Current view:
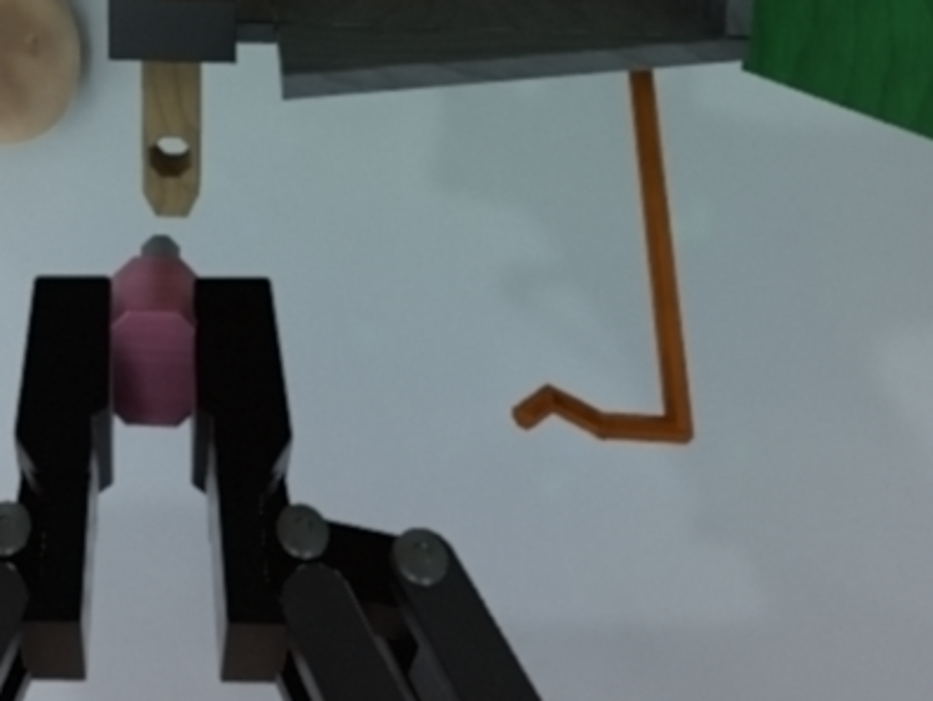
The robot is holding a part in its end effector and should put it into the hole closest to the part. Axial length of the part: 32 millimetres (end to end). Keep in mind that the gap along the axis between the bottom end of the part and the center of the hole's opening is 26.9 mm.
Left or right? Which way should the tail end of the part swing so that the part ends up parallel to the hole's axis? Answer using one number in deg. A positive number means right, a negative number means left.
-2
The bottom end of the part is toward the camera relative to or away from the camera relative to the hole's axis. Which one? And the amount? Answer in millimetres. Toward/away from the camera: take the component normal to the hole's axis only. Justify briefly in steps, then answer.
Leading end at (161, 241), hole at (170, 157)
Gap along the axis ≈ 26.9 mm
Pushed straight in, it lands at (174, 156)
Its miss has a component of 1.8 px toward the camera
Scale that way ≈ 6.12 px/mm
Offset = 1.8 / 6.12 = 0.3 mm
Answer: toward, 0.3 mm
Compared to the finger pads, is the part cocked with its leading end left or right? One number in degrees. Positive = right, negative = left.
3
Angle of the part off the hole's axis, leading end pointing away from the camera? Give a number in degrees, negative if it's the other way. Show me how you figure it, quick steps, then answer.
If it were straight, the part would be seen about 28° from end-on
It's seen about 23° from end-on
Its tail end leans 28 - 23 = 5° toward the camera, so its leading end points away from the camera
Answer: 5
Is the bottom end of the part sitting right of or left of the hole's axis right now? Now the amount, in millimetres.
right, 0.5 mm
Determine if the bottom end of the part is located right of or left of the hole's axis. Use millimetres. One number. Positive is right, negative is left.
0.5
